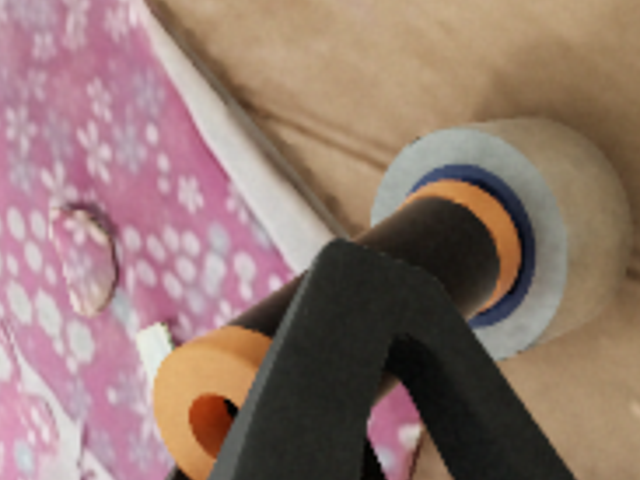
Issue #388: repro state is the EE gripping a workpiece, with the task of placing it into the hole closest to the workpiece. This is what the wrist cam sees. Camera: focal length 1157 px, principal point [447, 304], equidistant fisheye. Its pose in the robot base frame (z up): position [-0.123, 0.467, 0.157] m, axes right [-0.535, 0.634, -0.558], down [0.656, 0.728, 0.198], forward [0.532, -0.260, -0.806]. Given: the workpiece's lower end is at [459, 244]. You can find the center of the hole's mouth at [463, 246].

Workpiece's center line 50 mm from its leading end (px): [259, 400]
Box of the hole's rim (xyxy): [405, 175, 525, 316]
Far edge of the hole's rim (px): [408, 262]
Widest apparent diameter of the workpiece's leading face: 134 px
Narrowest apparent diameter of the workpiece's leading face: 113 px
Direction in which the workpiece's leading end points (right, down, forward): [0.43, -0.37, 0.82]
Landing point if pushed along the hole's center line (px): [471, 240]
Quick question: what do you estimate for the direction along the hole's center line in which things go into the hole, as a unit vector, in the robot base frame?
[0.00, 0.00, -1.00]
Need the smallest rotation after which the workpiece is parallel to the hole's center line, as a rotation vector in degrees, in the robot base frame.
[12, -2, 0]
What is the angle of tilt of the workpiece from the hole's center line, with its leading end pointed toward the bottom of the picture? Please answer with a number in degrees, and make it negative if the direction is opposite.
-11.7
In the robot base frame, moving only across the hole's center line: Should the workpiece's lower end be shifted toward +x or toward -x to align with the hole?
+x
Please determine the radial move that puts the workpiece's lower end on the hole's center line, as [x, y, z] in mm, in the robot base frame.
[1.6, -0.3, 0.0]
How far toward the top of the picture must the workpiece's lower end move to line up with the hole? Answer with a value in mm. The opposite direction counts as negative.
-0.5
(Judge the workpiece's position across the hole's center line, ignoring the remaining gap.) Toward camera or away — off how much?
1.5 mm toward the camera.
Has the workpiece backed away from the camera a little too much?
No
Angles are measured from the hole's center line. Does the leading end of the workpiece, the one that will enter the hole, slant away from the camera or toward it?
away
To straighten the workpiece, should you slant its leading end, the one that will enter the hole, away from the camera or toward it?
toward
